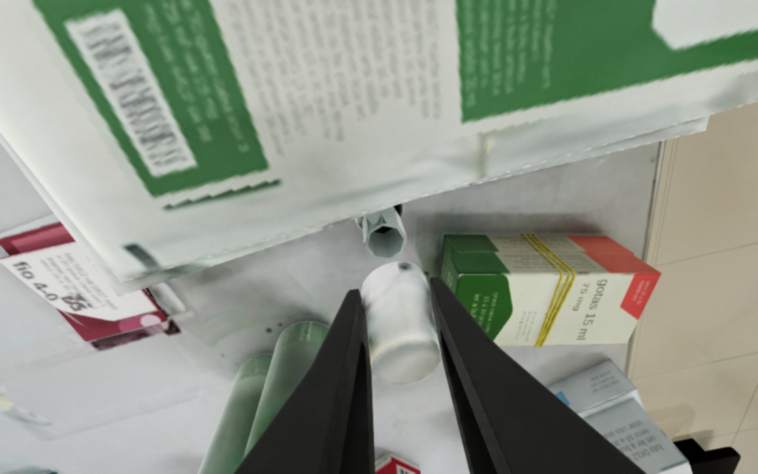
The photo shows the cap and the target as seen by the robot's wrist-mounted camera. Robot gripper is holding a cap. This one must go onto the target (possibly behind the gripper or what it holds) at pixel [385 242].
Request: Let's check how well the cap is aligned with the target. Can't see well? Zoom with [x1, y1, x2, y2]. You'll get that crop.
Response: [280, 170, 500, 390]
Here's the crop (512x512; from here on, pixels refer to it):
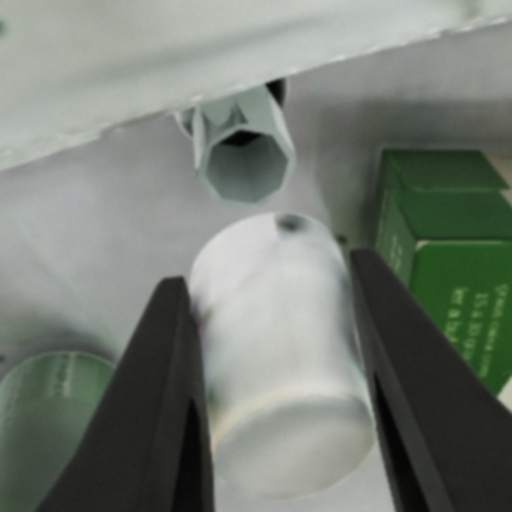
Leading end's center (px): (264,271)
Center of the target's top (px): (246,168)
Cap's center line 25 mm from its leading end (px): (288,418)
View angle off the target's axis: 28 degrees
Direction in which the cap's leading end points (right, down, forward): [-0.07, -0.53, 0.84]
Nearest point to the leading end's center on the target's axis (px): (263,258)
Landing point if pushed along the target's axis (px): (247,178)

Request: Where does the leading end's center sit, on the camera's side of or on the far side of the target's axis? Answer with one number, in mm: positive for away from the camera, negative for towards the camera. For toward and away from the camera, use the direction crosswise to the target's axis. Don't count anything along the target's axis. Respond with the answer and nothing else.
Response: 2.0

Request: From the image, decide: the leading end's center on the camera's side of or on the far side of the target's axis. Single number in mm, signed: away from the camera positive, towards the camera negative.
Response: 2.0

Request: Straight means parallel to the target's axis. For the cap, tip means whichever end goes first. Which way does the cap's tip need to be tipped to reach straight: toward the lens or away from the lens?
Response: Away from the lens, by 6°.
